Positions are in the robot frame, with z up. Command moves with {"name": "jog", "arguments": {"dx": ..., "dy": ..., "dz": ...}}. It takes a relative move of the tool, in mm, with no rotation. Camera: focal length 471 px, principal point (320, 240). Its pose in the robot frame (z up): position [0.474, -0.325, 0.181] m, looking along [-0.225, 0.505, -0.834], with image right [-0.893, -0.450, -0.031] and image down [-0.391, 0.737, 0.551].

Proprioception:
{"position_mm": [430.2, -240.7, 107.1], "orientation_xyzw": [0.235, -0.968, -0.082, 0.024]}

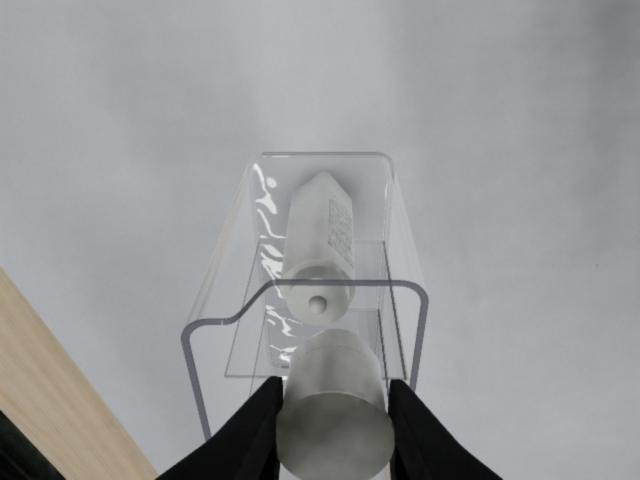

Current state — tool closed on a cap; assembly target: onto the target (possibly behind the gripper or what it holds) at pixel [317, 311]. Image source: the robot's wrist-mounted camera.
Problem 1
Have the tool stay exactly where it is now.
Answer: {"name": "jog", "arguments": {"dx": 0.0, "dy": 0.0, "dz": 0.0}}
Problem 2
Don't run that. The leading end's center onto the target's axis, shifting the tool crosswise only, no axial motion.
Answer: {"name": "jog", "arguments": {"dx": 5.8, "dy": 0.3, "dz": 0.0}}
